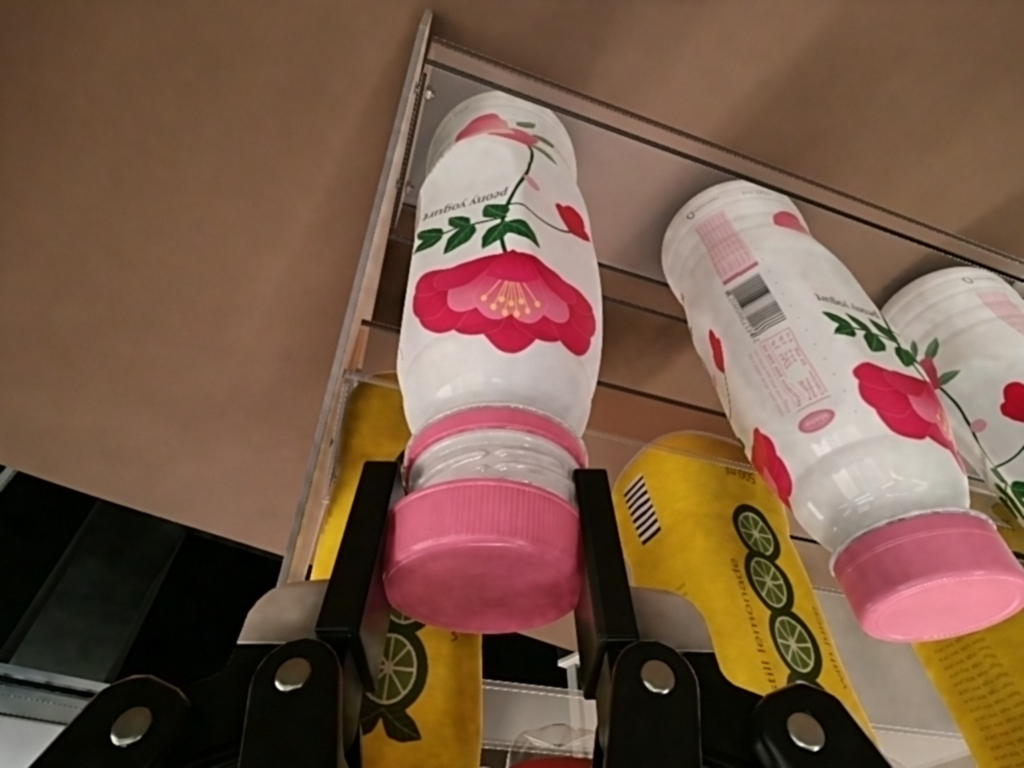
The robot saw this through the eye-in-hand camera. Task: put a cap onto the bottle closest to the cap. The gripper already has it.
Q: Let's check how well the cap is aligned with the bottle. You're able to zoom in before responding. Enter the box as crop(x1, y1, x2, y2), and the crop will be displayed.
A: crop(280, 310, 660, 690)
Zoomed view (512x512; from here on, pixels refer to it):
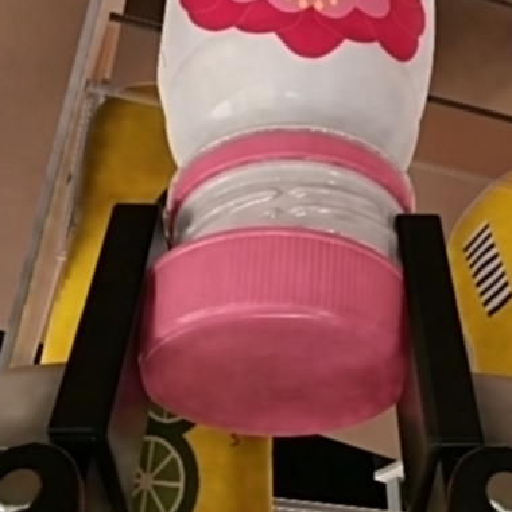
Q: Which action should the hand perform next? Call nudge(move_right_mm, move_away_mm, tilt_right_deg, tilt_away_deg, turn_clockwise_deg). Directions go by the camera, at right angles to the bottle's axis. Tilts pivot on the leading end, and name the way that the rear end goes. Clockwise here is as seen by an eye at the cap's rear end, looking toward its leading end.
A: nudge(1.8, 0.6, 0, -1, 0)
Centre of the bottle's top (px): (289, 295)
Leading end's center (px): (277, 306)
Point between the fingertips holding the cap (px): (280, 241)
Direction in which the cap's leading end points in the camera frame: [0.00, -0.70, 0.72]
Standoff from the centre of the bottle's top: 2.4 mm
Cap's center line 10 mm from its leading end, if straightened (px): (275, 369)
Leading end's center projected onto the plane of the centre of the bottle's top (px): (277, 293)
